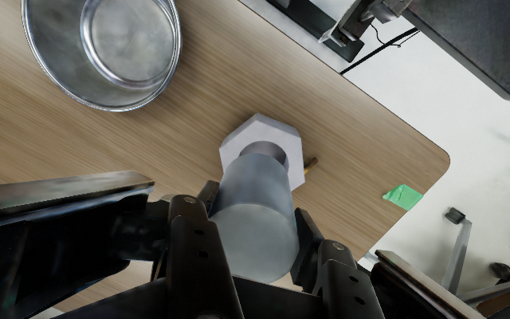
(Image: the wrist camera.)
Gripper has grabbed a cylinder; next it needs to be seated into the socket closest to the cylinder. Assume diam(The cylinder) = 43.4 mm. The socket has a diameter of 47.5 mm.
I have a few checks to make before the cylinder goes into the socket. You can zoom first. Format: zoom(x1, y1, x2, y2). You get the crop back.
zoom(120, 110, 320, 310)
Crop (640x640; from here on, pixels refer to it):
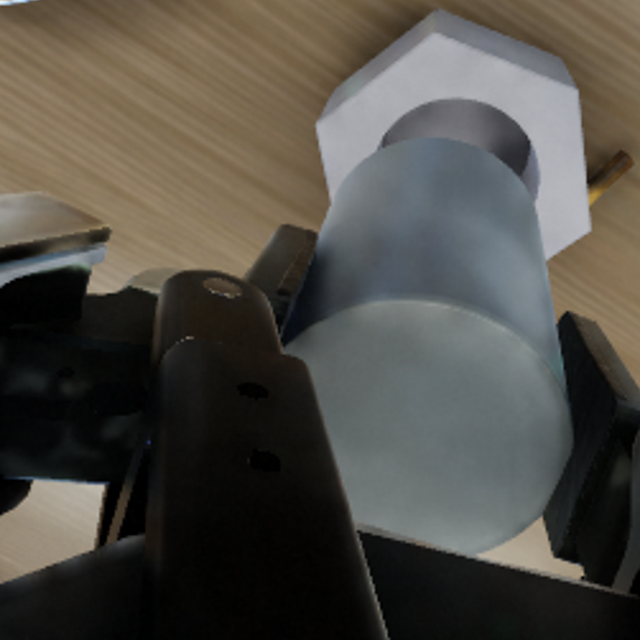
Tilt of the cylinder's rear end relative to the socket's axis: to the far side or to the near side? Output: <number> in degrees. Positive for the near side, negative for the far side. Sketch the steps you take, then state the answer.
If it were straight, the cylinder would be seen about 25° from end-on
It's seen about 26° from end-on
Its rear end leans 26 - 25 = 1° to the far side, so its leading end points to the near side
Answer: -1
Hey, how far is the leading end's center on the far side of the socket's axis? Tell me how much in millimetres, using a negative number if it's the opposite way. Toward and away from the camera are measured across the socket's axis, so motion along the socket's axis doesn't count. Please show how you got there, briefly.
Leading end at (433, 237), socket at (455, 179)
Gap along the axis ≈ 64.8 mm
Pushed straight in, it lands at (439, 139)
Its miss has a component of 39.5 px to the near side
Scale that way ≈ 3.37 px/mm
Offset = 39.5 / 3.37 = 11.7 mm
Answer: -11.7
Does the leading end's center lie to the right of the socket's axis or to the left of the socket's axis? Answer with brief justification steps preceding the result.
Leading end at (433, 237), socket at (455, 179)
Gap along the axis ≈ 64.8 mm
Pushed straight in, it lands at (439, 139)
Its miss has a component of 17.0 px left
Scale that way ≈ 3.57 px/mm
Offset = 17.0 / 3.57 = 4.8 mm
Answer: Left
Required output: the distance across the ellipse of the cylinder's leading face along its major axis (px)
213 px
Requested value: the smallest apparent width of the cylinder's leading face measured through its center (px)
191 px
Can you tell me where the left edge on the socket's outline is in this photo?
(371, 176)
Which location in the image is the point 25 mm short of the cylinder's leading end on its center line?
(426, 300)
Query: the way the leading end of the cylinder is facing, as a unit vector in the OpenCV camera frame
[0.05, -0.35, 0.93]
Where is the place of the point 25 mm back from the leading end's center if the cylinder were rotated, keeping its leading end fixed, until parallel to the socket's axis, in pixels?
(428, 296)
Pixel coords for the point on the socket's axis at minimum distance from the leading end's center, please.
(454, 289)
